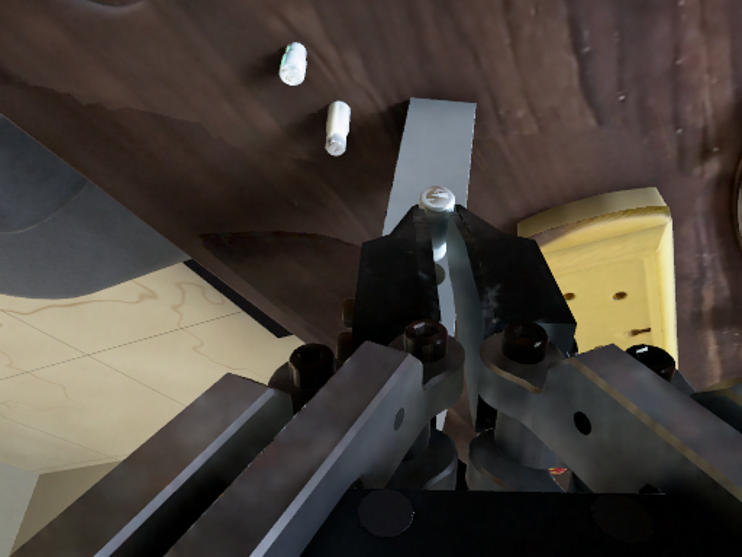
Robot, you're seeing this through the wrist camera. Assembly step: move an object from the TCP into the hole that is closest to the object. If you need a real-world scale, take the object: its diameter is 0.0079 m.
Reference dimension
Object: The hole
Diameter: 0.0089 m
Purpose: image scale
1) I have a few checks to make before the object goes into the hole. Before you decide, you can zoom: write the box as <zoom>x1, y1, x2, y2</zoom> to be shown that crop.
<zoom>330, 180, 510, 360</zoom>
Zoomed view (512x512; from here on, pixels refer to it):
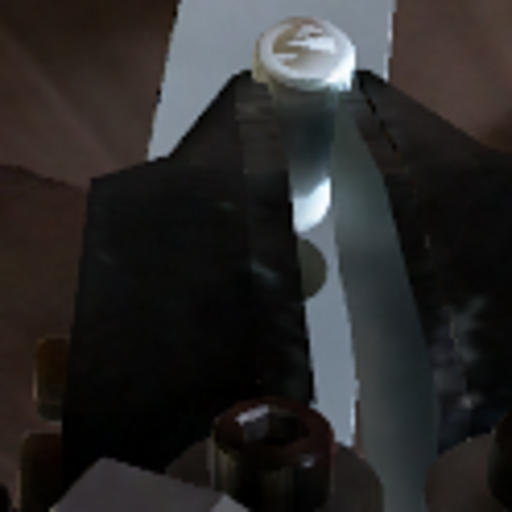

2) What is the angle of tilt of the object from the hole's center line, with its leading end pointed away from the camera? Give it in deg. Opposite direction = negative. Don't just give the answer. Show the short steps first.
If it were straight, the object would be seen about 39° from end-on
It's seen about 40° from end-on
Its rear end leans 40 - 39 = 1° away from the camera, so its leading end points towards the camera
Answer: -1

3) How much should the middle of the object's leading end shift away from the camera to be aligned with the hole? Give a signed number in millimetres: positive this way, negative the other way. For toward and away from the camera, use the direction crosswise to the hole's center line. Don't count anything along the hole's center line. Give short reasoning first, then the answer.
Leading end at (289, 205), hole at (283, 268)
Gap along the axis ≈ 18.1 mm
Pushed straight in, it lands at (276, 321)
Its miss has a component of 53.8 px towards the camera
Scale that way ≈ 8.24 px/mm
Offset = 53.8 / 8.24 = 6.5 mm
Answer: 6.5

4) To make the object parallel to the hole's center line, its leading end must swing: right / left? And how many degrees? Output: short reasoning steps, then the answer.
Leading end at (289, 205)
10 mm back along its center line: (296, 129)
If it were straight, that would be at (298, 130)
The difference has a component of 1.6 px left
At about 12.12 px/mm, that's 1.6 / 12.12 = 0.1 mm
Its rear end leans asin(0.1 / 10) = 1° that way, so its leading end points right
Answer: 1° left
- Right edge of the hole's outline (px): (328, 273)
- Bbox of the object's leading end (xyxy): [251, 176, 328, 235]
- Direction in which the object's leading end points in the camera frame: [0.03, 0.60, 0.80]
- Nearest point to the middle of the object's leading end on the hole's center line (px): (296, 149)
